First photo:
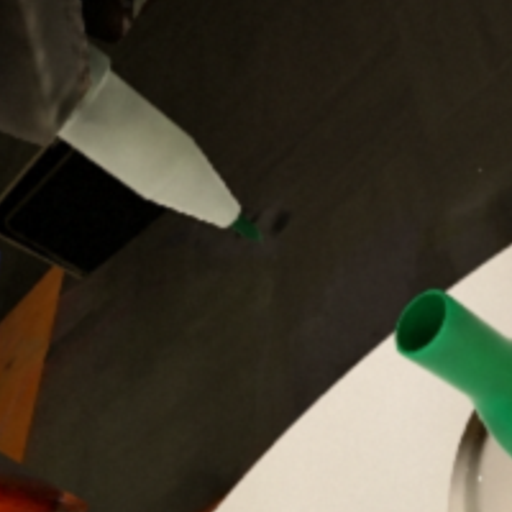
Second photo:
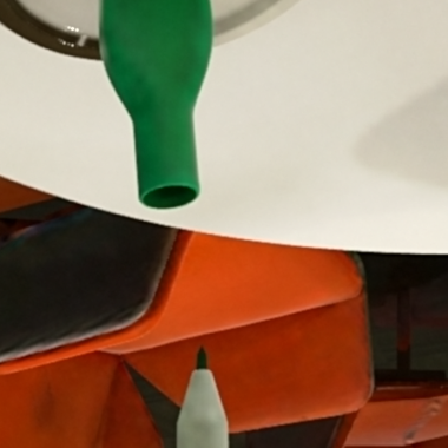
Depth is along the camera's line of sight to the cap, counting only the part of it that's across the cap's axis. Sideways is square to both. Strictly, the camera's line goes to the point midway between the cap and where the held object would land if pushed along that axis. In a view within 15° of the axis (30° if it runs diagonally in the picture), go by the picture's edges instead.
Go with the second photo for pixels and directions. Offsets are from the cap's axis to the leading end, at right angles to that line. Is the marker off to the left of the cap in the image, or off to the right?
It's off to the right.
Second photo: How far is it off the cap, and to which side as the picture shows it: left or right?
3 mm to the right
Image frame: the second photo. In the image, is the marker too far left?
No
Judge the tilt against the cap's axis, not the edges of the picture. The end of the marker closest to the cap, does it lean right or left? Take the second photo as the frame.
It leans right.
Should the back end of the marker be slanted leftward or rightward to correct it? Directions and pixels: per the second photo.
It should be slanted rightward.
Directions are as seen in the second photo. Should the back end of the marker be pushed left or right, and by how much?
Right, 4°
